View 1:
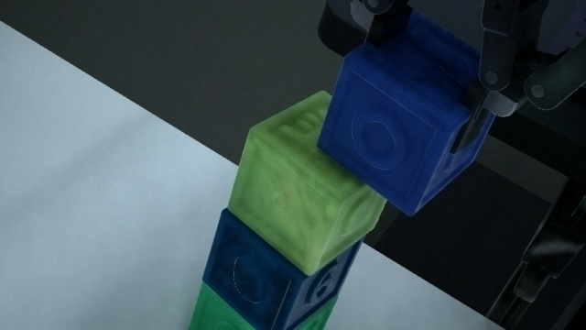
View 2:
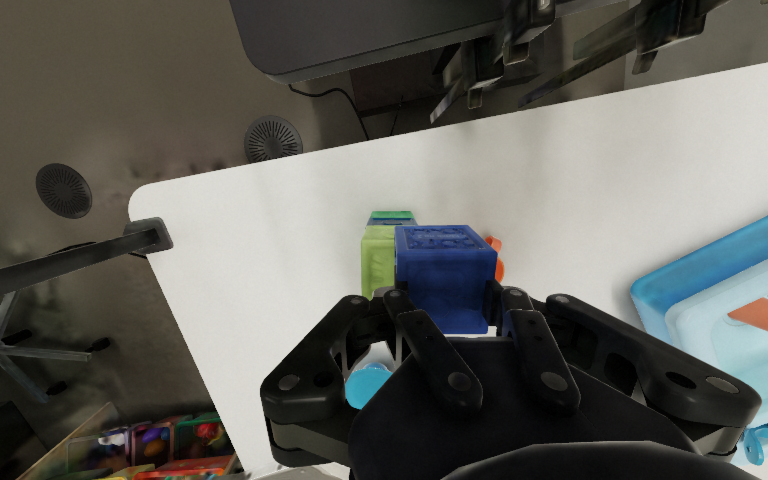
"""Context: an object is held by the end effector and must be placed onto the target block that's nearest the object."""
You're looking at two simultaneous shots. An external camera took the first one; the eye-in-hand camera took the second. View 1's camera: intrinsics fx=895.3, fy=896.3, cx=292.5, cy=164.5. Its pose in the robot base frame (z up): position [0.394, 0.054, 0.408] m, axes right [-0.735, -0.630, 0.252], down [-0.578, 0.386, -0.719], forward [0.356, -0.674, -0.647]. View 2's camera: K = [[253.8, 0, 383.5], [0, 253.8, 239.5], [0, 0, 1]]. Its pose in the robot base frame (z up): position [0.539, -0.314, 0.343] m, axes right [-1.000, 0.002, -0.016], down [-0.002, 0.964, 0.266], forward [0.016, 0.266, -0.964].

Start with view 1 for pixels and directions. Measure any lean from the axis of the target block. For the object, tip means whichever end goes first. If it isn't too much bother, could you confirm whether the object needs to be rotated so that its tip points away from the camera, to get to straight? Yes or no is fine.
No
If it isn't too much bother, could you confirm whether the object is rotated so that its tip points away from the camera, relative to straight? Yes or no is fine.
Yes
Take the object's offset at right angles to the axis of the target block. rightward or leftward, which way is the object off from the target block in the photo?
rightward
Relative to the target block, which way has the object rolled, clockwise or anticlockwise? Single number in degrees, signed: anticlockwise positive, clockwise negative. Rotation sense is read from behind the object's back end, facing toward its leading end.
+1
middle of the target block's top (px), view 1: [331, 138]
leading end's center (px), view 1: [395, 155]
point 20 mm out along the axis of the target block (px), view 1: [344, 105]
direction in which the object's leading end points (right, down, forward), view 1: [-0.21, 0.69, 0.69]
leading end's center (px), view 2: [430, 258]
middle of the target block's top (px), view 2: [395, 273]
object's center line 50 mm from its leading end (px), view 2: [443, 293]
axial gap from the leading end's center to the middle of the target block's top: 3 mm
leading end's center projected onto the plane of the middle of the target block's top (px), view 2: [429, 256]
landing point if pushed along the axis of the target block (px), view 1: [392, 160]
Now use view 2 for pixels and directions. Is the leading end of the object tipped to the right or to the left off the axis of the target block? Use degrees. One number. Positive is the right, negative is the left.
+1
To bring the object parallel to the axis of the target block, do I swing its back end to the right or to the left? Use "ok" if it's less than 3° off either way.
ok
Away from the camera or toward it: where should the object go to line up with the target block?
Away from it
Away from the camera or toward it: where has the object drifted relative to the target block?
Toward it
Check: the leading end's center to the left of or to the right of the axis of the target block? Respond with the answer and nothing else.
right
